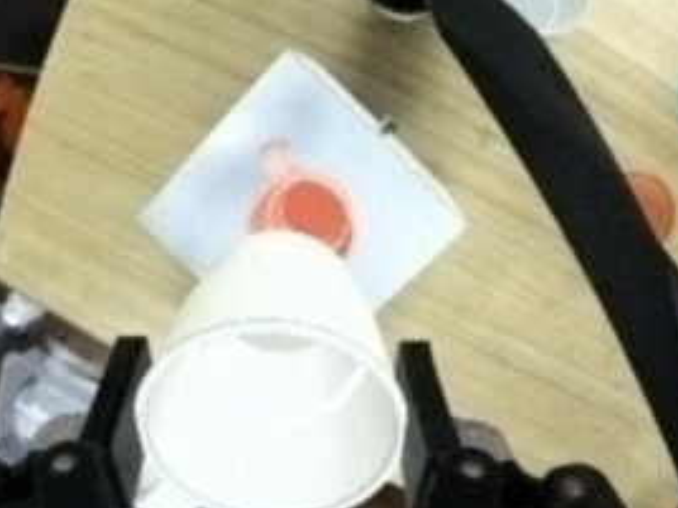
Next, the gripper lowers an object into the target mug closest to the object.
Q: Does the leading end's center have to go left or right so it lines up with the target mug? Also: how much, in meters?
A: 0.0135 m left
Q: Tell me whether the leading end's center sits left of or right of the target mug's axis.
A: right
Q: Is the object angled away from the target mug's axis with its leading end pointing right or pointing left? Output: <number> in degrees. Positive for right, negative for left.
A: -7.5
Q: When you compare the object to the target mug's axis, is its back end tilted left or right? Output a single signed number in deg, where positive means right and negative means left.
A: 7.5
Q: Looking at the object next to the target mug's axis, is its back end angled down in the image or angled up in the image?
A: down
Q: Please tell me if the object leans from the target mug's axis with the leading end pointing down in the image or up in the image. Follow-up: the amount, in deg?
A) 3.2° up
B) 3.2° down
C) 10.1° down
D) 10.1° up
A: D
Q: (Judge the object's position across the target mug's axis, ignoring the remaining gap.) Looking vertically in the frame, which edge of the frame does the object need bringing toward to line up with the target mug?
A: The bottom edge
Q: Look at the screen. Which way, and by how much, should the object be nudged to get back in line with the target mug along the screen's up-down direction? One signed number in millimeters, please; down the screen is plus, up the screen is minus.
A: +11.5 mm
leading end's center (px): x=280, y=295
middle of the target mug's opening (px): x=300, y=230
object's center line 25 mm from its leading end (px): x=276, y=339
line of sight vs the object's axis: 29.5°
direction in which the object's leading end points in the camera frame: [-0.01, -0.43, 0.90]
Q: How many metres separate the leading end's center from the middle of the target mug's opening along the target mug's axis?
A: Unclear at this size: probably 0.1240 to 0.1580 m. A closer look would settle it.
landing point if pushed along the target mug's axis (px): x=324, y=211
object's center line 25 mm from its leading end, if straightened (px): x=264, y=325
